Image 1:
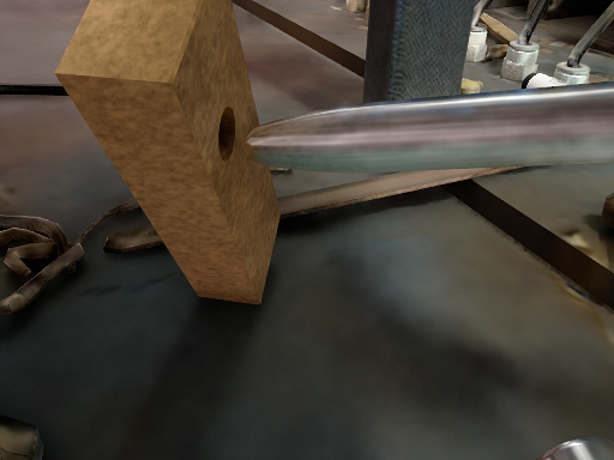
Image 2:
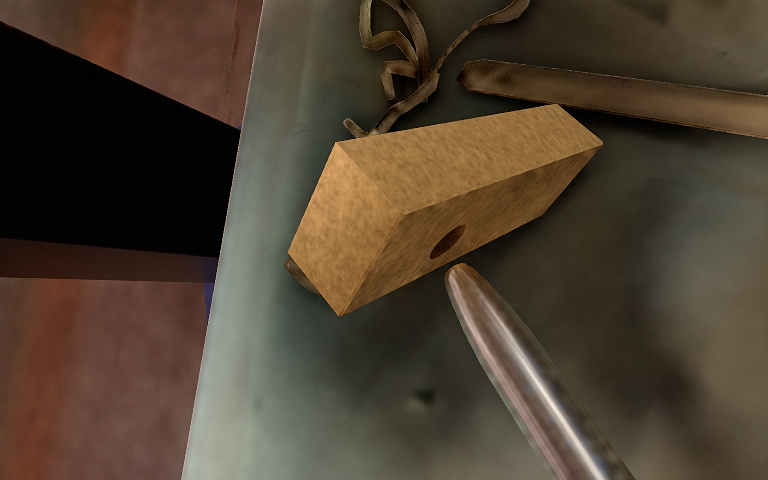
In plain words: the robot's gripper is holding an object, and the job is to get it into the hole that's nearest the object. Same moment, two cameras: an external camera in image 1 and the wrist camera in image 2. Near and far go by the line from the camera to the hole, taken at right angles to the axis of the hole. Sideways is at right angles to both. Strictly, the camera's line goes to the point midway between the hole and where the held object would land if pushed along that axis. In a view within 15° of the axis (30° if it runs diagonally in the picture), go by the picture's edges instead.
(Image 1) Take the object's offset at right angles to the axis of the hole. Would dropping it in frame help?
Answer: No
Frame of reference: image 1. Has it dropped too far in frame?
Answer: Yes
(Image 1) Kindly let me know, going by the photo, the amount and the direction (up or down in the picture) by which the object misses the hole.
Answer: Down, 2.2 mm
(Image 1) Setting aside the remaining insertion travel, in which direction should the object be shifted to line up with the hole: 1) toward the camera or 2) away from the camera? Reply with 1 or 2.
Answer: 2
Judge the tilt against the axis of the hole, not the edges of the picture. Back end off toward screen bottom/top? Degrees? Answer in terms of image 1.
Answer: Toward screen top, 8°
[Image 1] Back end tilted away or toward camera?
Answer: toward
